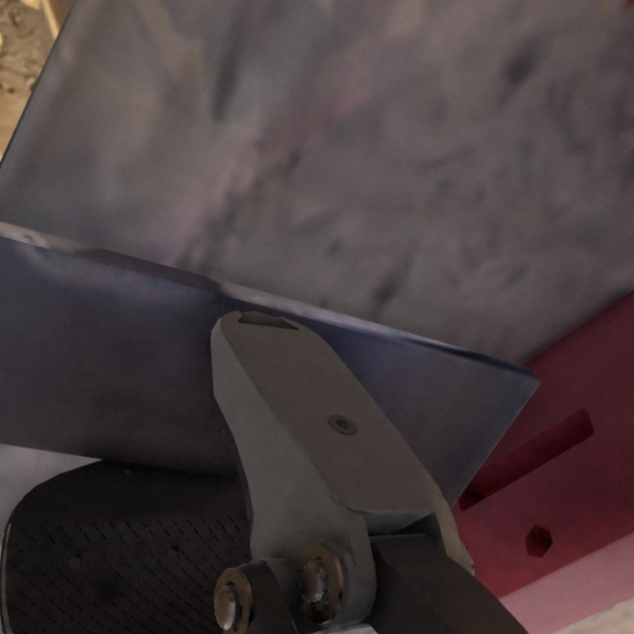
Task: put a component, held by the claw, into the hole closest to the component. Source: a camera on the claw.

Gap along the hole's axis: 13 mm
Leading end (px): (489, 441)
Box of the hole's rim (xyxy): [456, 405, 595, 513]
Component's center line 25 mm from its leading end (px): (405, 422)
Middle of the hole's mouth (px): (520, 461)
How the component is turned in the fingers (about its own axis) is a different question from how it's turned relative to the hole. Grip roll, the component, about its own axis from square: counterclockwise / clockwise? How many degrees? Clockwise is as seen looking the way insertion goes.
18.3 degrees counterclockwise
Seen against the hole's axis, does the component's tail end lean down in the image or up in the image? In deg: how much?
12.9 degrees down
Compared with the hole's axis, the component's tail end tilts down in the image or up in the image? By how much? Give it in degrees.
12.9 degrees down
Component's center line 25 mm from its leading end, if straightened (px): (414, 399)
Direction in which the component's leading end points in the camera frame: [0.84, 0.27, 0.47]
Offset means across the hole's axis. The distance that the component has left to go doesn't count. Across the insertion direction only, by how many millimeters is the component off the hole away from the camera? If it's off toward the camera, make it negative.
-2 mm
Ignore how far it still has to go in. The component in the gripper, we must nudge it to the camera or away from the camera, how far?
Away from the camera, 2 mm.
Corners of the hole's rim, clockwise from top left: (456, 485), (586, 405), (595, 434), (460, 513)
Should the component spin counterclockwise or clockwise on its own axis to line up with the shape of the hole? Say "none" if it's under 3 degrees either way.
Clockwise
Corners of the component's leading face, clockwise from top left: (528, 365), (543, 383), (452, 514), (440, 494)
